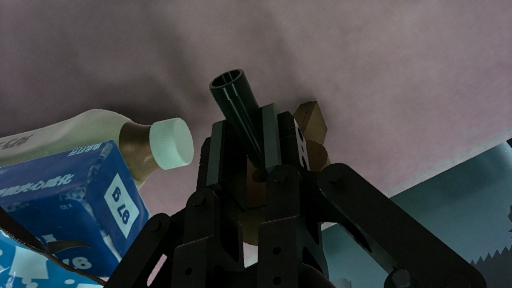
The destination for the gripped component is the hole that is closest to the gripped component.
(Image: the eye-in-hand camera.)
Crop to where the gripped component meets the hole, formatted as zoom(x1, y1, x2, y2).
zoom(160, 30, 380, 250)
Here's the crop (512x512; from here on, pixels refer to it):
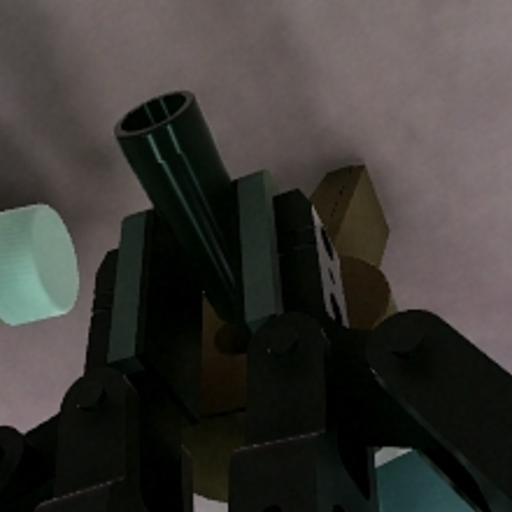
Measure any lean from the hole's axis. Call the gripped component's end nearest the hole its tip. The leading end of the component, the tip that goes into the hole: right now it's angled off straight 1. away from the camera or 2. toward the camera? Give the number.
1
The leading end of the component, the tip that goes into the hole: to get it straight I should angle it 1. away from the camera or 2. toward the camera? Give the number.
2
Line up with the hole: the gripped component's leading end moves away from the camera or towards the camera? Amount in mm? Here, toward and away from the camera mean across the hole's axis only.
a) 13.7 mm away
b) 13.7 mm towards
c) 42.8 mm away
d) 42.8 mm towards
a
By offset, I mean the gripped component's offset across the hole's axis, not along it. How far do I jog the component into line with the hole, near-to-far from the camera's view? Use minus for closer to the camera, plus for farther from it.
+13.7 mm
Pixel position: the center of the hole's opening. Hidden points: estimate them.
(255, 327)
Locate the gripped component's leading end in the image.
(246, 302)
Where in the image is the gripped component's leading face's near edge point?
(253, 318)
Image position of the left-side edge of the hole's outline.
(213, 346)
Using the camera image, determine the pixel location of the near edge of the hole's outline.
(264, 347)
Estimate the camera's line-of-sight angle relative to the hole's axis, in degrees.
63°
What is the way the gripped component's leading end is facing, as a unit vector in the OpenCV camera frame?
[0.39, 0.79, 0.48]
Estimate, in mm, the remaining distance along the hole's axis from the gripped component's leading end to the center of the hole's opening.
12.7 mm
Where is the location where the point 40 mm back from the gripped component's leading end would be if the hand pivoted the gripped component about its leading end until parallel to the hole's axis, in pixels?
(163, 120)
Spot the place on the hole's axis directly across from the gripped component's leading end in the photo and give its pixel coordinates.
(233, 278)
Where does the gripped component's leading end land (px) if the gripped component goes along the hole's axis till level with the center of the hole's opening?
(269, 354)
